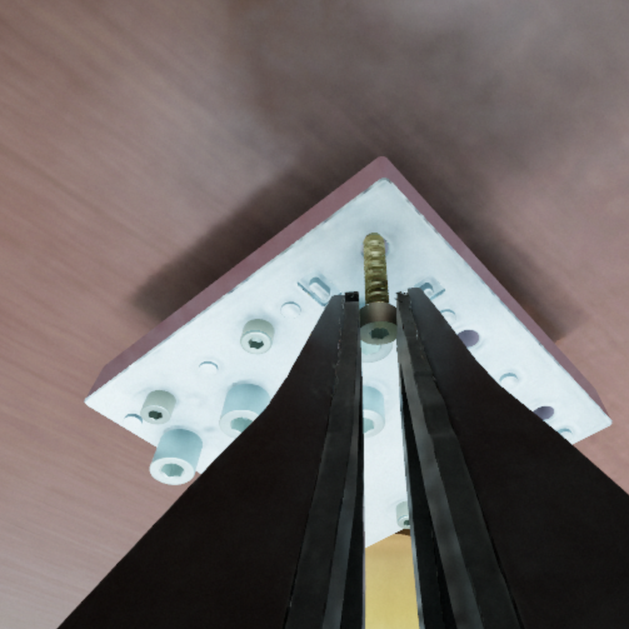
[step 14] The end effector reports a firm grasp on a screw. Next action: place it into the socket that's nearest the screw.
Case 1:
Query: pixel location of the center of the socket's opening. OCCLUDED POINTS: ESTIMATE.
(375, 248)

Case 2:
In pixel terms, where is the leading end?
(373, 237)

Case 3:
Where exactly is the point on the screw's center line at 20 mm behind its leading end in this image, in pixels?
(377, 313)

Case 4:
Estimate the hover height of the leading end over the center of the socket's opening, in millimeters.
4.0 mm

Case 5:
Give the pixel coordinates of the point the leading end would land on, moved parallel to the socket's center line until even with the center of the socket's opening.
(372, 227)

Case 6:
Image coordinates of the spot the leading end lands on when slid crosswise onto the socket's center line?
(375, 258)

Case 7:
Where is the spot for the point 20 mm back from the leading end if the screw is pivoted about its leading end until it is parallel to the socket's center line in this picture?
(376, 297)

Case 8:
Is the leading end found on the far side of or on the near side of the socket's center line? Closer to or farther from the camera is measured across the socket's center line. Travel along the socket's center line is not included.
near side

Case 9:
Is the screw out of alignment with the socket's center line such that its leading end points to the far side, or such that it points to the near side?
near side

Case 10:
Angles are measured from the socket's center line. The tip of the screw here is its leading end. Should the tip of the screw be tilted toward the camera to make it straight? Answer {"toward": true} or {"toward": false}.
{"toward": false}

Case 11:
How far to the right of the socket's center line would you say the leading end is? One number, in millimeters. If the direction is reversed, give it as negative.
-0.3
